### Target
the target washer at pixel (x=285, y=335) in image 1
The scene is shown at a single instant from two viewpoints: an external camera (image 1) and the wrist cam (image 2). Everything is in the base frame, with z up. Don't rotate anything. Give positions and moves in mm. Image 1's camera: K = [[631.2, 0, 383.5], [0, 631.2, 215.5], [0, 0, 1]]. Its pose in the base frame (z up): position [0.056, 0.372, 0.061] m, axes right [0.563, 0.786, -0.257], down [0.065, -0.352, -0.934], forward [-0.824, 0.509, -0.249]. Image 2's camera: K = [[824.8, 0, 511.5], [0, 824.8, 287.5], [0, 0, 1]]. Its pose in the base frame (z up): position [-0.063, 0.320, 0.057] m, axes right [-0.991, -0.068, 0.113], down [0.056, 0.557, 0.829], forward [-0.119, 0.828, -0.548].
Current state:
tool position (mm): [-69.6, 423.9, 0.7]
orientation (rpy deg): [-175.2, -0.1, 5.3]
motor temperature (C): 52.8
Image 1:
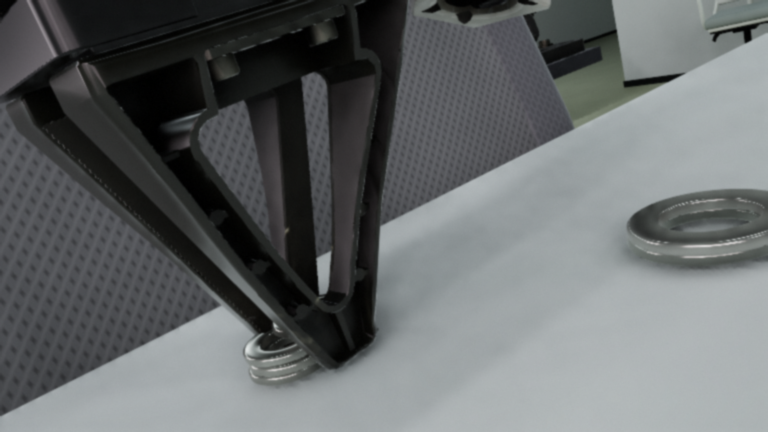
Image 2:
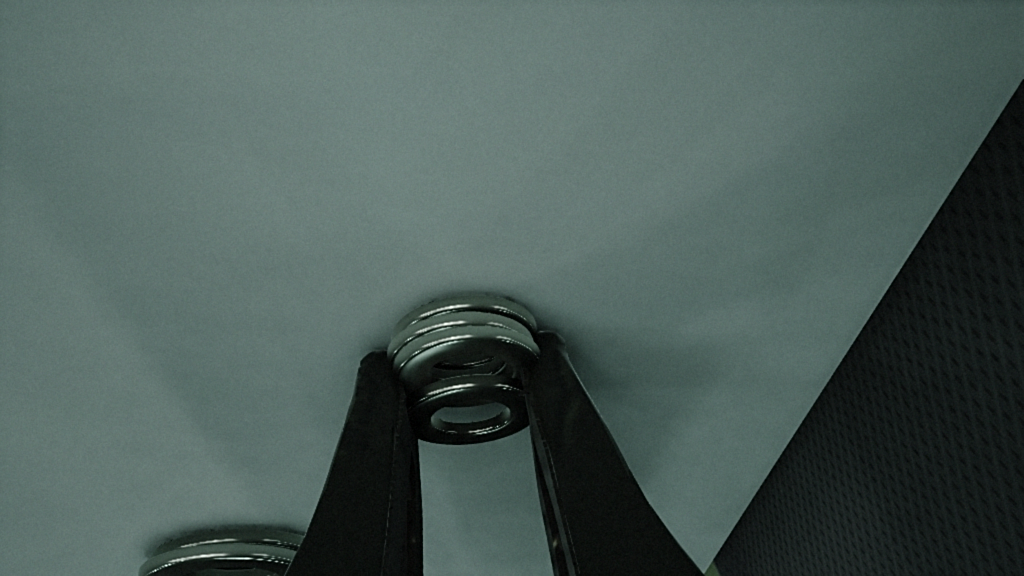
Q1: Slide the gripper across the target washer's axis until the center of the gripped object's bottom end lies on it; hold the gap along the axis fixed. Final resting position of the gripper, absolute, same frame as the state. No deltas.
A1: [-69.3, 415.8, 0.7]
